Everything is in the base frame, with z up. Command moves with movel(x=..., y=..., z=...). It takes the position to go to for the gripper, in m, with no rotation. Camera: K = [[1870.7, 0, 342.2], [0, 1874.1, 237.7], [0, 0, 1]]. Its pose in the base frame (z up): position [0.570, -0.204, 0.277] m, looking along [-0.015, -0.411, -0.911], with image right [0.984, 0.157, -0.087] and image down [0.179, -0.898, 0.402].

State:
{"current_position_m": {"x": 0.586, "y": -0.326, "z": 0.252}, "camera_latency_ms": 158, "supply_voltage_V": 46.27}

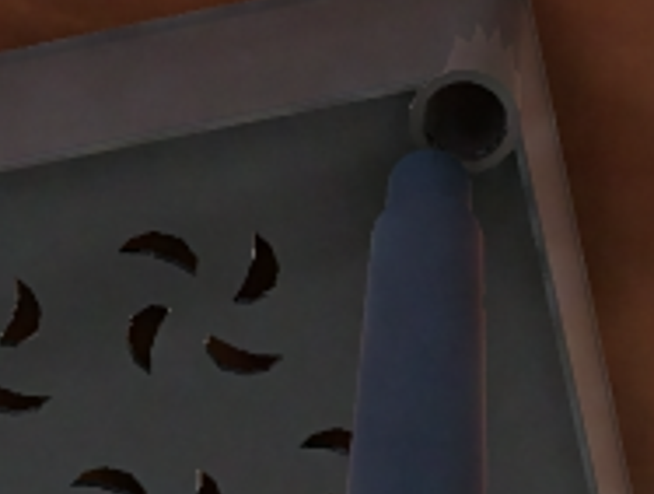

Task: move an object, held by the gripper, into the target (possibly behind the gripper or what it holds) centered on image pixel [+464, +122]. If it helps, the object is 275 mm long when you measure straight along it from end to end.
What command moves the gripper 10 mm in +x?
movel(x=0.596, y=-0.326, z=0.252)
